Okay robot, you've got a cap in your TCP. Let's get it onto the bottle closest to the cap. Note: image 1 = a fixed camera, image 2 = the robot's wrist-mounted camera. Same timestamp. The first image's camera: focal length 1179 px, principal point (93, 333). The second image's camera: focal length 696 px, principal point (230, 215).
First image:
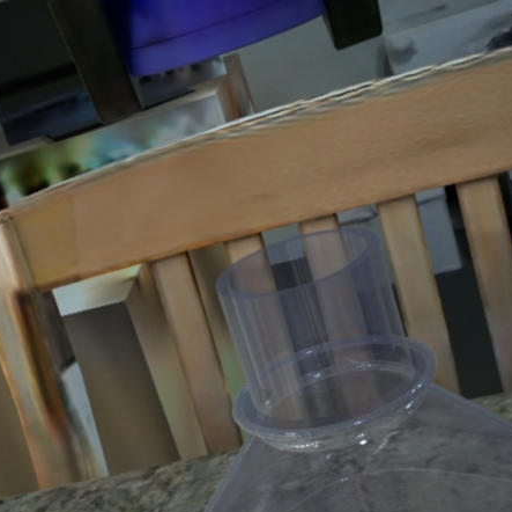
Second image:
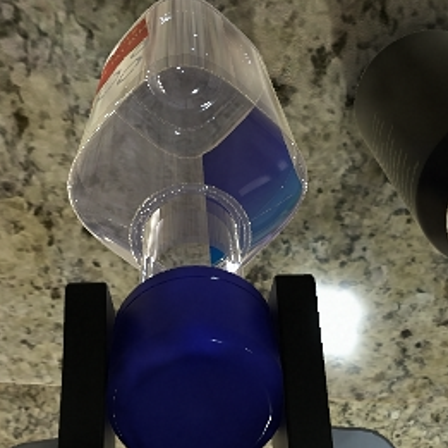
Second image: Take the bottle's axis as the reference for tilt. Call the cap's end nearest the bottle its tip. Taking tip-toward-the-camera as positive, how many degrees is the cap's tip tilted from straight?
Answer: -2 degrees
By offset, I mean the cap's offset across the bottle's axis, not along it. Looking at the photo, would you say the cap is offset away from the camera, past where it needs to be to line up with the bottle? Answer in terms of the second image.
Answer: No
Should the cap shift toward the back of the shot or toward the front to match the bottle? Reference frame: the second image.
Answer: Toward the back
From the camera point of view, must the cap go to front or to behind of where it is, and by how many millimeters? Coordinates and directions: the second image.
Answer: To behind, 9 mm
